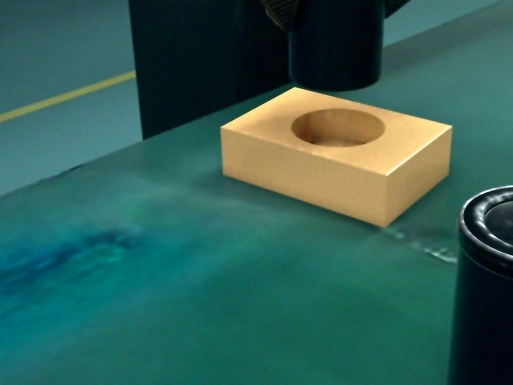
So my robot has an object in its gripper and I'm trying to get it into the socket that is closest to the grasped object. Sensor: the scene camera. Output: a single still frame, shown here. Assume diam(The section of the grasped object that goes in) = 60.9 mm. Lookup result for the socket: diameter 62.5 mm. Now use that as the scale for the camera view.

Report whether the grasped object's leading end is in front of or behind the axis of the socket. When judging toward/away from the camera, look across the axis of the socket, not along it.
behind
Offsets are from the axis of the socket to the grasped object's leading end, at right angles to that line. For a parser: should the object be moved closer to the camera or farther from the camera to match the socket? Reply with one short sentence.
It should be moved closer to the camera.
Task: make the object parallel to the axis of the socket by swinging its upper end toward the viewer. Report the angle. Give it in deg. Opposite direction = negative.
-1
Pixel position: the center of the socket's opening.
[338, 126]
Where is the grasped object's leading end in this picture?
[335, 74]
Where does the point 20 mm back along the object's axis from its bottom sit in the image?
[335, 45]
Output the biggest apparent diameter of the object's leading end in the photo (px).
92
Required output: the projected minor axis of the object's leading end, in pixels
34
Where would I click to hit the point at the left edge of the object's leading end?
[289, 74]
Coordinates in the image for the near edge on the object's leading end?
[335, 92]
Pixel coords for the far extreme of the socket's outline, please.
[338, 108]
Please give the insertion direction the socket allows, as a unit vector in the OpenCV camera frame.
[0.03, 0.88, 0.48]
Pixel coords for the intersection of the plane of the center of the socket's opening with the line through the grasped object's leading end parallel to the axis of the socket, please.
[334, 119]
